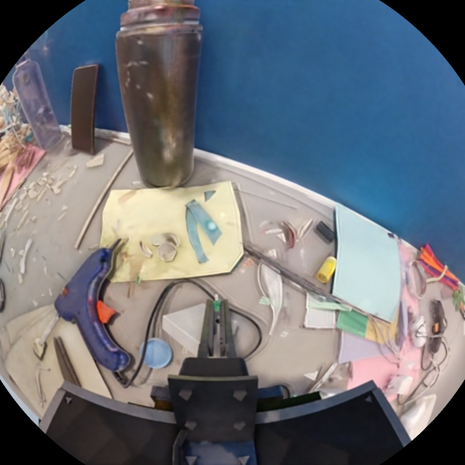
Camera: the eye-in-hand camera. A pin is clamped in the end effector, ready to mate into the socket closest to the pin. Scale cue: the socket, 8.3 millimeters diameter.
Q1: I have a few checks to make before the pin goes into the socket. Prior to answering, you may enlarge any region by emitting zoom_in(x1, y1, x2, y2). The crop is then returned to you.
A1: zoom_in(160, 270, 260, 370)
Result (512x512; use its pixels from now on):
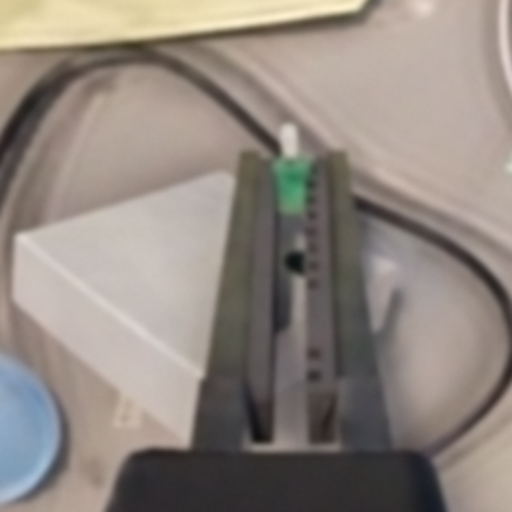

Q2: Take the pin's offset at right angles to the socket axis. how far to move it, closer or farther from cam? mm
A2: closer, 1.6 mm

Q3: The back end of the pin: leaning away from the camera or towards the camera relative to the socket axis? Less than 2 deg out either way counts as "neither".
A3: Towards

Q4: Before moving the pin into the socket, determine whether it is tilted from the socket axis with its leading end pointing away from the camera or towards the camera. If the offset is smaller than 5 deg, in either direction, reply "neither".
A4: Away

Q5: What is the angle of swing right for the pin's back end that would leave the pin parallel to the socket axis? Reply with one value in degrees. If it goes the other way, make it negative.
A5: +11

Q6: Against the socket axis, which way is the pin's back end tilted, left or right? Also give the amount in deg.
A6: 11 deg left

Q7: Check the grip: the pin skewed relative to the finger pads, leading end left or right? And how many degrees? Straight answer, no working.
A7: 2 deg right
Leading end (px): (294, 203)
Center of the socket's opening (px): (312, 264)
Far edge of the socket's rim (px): (314, 253)
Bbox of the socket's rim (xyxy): [289, 252, 335, 277]
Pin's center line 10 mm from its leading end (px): (291, 158)
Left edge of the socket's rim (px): (289, 260)
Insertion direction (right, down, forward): [-0.19, 0.98, 0.08]
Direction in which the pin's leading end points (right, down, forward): [0.02, 0.96, 0.27]
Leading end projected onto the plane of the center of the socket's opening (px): (284, 254)
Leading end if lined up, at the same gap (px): (322, 213)
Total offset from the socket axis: 5.4 mm
